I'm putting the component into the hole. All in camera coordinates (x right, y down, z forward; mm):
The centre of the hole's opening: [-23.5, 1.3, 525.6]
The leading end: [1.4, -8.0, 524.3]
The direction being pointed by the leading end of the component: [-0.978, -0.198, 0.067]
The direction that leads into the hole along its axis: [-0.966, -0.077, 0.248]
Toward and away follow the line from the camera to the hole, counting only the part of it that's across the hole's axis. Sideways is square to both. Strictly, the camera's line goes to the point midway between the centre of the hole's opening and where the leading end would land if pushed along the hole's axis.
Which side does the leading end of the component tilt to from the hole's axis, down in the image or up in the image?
up
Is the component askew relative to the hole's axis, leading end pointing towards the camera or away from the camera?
towards
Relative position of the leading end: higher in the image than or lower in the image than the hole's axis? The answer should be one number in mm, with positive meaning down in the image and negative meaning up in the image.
-11.2
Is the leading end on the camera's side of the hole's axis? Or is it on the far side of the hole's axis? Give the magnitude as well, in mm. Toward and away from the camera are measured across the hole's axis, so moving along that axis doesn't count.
4.8 mm to the far side
